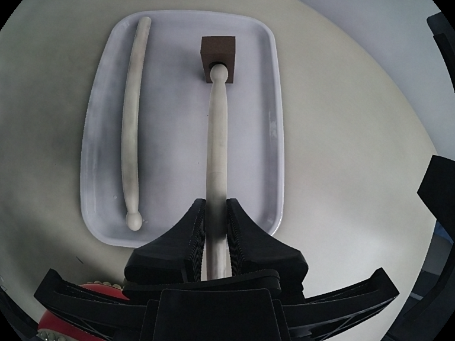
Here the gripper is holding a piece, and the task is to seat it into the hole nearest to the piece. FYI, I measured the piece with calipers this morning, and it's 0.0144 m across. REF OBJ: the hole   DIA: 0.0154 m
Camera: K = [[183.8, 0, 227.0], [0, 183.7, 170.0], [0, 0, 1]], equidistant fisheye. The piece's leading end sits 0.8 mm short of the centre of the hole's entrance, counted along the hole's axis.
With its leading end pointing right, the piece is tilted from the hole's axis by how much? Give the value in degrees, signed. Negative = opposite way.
0
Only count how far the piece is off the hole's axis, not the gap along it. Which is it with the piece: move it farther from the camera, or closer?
Move it farther from the camera, 3.2 mm.
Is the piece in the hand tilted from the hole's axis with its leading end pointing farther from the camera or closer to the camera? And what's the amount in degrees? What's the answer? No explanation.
4° farther
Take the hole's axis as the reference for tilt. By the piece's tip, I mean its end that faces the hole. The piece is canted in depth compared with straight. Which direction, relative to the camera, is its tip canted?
Away from the camera
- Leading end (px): (219, 65)
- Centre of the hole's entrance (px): (217, 66)
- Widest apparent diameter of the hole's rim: 18 px
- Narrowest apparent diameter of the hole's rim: 10 px
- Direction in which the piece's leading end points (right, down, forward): [0.01, -1.00, 0.10]
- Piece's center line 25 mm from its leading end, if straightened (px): (218, 90)
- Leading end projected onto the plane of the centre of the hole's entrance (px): (219, 64)
